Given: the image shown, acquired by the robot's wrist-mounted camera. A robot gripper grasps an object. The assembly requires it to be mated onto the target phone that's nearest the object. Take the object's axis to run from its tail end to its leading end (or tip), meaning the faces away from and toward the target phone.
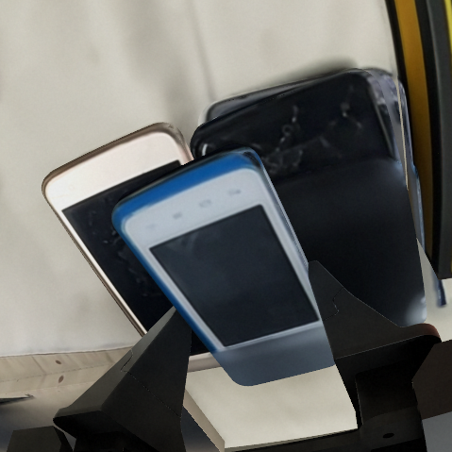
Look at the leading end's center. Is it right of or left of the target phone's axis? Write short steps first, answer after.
Leading end at [243, 283], target phone at [333, 246]
Gap along the axis ≈ 6.1 mm
Pushed straight on, it lands at [244, 275]
Its miss has a component of 91.7 px left
Scale that way ≈ 2.22 px/mm
Offset = 91.7 / 2.22 = 41.3 mm
So: left
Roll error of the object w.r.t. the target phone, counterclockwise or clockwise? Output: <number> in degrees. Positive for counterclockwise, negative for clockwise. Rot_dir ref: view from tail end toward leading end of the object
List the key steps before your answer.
Across its leading end, its midline runs from [185, 303] to [308, 262]
Matched to the target phone, that would run from [184, 302] to [308, 263]
So it's rolled about 1° counterclockwise
So: 1
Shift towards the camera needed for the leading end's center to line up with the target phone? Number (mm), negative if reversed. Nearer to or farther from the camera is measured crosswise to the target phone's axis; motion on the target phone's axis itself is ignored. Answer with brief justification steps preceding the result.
Leading end at [243, 283], target phone at [333, 246]
Gap along the axis ≈ 6.1 mm
Pushed straight on, it lands at [244, 275]
Its miss has a component of 21.5 px away from the camera
Scale that way ≈ 1.78 px/mm
Offset = 21.5 / 1.78 = 12.1 mm
So: 12.1
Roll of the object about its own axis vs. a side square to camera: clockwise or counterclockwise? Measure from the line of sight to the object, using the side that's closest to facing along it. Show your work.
Across its leading end, its midline runs from [185, 303] to [308, 262]
Square to the camera, that would run from [176, 280] to [311, 286]
So it's rolled about 26° counterclockwise
So: counterclockwise
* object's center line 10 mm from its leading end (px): [243, 298]
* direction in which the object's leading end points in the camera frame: [0.06, -0.69, 0.72]
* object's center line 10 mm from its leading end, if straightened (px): [242, 298]
